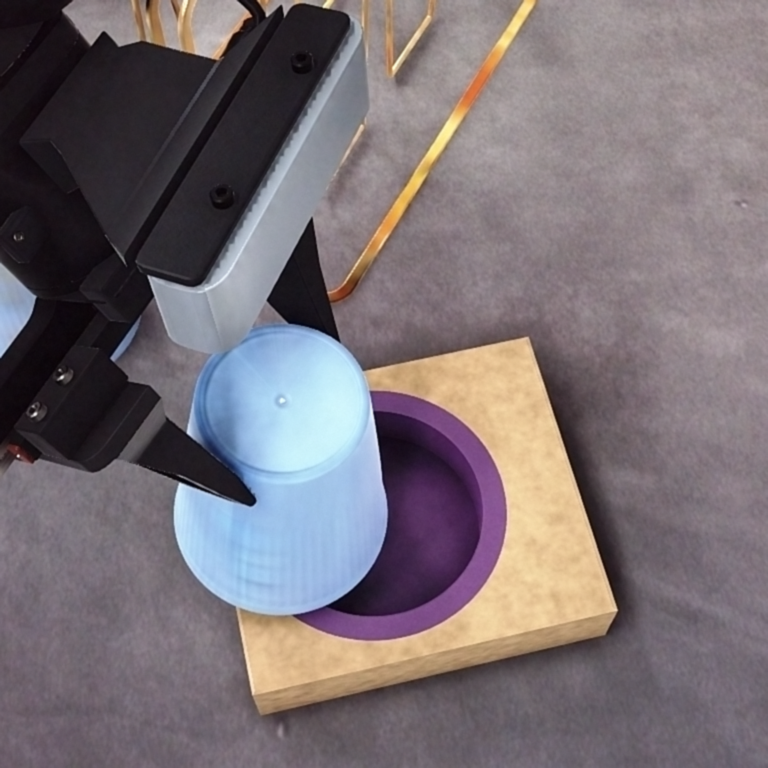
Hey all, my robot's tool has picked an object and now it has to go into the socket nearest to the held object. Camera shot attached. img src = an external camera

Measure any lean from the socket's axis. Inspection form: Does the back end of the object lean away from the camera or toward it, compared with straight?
The back end leans 3° toward the camera.
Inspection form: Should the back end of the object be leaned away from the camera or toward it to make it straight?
The back end should be leaned 3° away from the camera.
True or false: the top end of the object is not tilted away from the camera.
True
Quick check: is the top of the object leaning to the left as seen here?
No.
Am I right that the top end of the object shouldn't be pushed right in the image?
Yes
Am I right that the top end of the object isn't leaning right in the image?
No
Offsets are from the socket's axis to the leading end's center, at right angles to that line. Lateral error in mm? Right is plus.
-36.2 mm
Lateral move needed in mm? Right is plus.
36.2 mm
